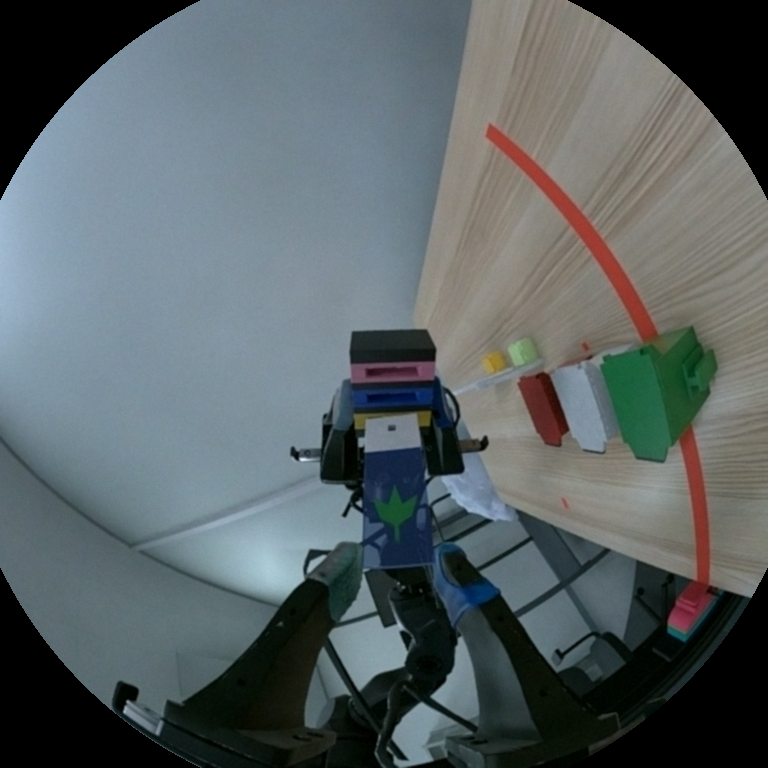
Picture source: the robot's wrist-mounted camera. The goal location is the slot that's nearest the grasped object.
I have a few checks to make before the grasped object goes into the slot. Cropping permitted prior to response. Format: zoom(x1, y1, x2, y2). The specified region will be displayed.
zoom(210, 350, 480, 620)
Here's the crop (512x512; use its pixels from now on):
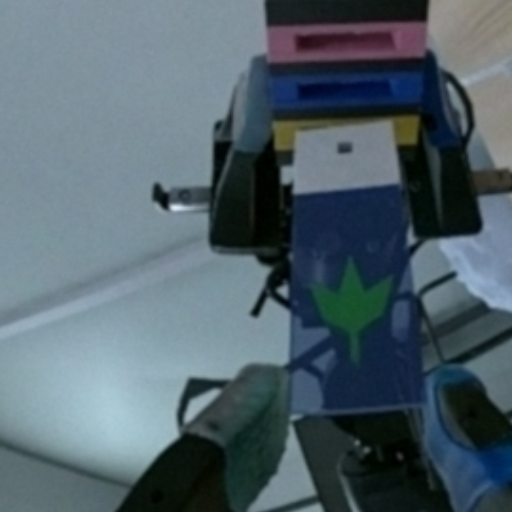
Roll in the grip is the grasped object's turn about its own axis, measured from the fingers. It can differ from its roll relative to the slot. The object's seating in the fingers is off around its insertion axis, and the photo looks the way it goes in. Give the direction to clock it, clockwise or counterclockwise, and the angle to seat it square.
clockwise, 5.7°
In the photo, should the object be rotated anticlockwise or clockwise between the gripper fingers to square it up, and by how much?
It should be rotated 5.7° clockwise between the fingers.
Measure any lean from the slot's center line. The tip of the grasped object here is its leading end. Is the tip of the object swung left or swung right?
It's swung right.
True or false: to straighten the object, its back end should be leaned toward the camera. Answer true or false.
true
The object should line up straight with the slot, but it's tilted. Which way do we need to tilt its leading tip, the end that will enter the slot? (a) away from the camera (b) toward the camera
a
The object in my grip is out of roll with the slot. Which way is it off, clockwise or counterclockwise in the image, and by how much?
Counterclockwise, by 7.5°.
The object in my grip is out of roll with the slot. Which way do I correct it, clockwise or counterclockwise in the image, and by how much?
Clockwise, by 7.5°.
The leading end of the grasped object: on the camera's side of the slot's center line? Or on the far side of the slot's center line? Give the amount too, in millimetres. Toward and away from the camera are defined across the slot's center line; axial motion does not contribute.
Far side, 2.6 mm
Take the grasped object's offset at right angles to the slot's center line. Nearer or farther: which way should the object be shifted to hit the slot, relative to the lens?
Nearer
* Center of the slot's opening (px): (347,90)
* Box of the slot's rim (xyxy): [300, 81, 395, 98]
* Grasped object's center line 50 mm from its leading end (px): (352,294)
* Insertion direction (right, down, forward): [-0.05, -0.53, 0.85]
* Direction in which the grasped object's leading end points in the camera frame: [-0.02, -0.61, 0.79]
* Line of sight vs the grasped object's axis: 44.4 degrees
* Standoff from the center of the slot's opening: 14.5 mm
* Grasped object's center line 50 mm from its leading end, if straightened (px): (360,282)
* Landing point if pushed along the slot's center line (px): (341,98)
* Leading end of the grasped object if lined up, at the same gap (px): (351,121)
